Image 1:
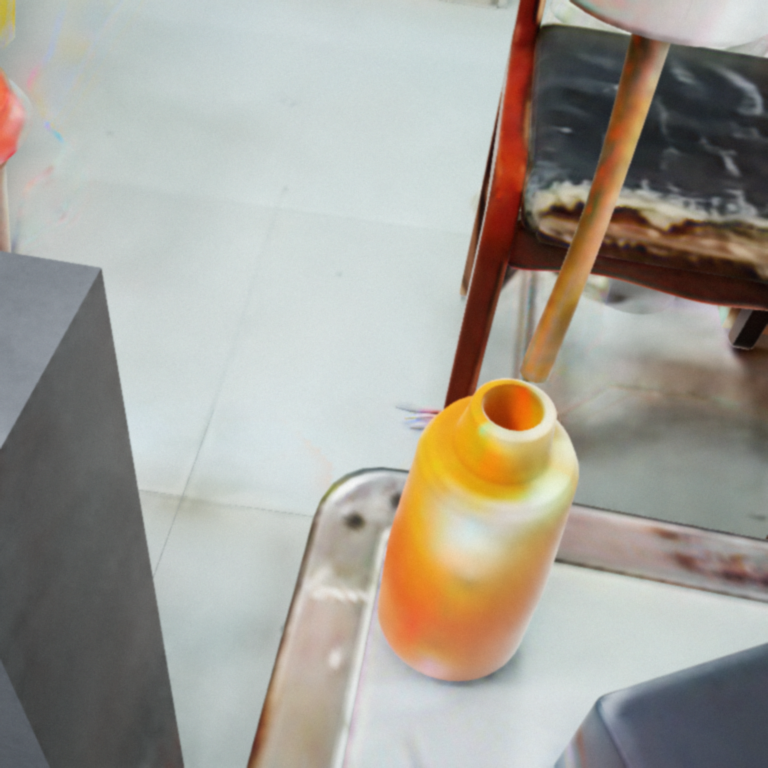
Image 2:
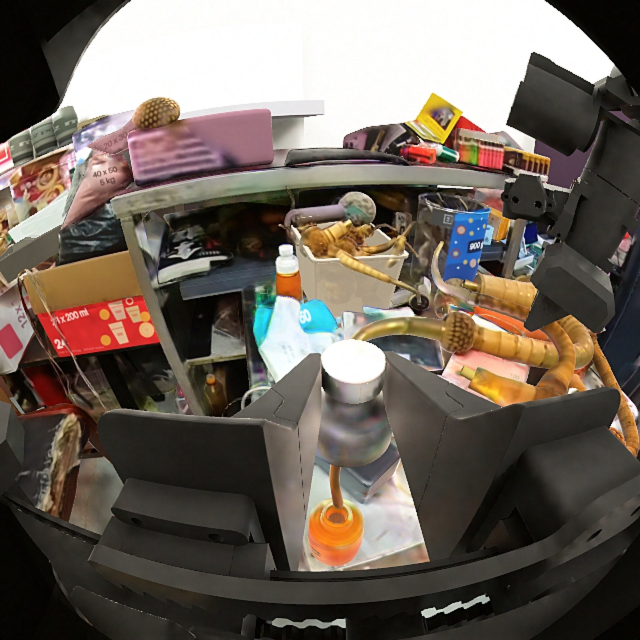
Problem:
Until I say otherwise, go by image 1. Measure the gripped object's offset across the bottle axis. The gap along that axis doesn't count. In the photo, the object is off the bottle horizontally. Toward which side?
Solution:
The right side
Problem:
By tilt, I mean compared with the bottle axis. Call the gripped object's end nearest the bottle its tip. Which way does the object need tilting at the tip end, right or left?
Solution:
Right
